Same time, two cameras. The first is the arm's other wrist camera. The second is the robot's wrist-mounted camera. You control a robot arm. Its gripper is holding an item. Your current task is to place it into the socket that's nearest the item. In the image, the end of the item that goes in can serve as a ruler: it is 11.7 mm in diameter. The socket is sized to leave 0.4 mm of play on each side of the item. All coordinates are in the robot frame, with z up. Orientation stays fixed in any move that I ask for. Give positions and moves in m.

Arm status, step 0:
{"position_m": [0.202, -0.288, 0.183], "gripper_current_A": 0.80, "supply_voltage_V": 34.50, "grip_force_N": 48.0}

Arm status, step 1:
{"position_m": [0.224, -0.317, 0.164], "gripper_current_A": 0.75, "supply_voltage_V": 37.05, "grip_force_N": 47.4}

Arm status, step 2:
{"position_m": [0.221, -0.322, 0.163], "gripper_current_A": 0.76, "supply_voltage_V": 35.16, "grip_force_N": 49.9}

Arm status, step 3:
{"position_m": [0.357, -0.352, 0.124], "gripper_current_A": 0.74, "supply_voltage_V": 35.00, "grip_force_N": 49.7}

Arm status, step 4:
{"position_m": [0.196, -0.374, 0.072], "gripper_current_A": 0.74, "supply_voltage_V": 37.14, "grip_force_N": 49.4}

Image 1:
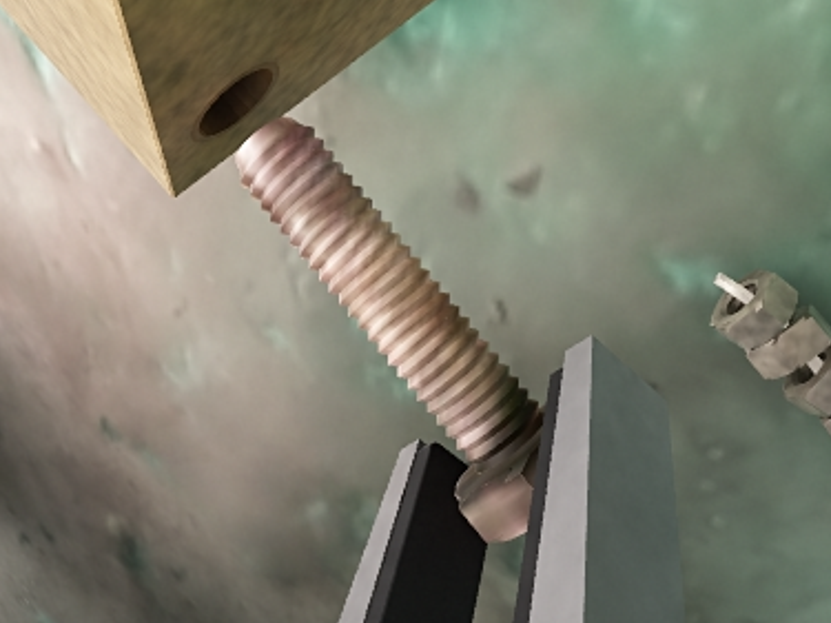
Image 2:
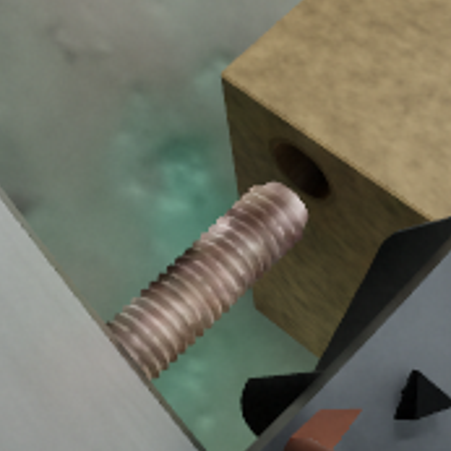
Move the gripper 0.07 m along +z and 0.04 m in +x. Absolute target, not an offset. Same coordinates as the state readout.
[0.236, -0.374, 0.142]
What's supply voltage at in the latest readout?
37.14 V
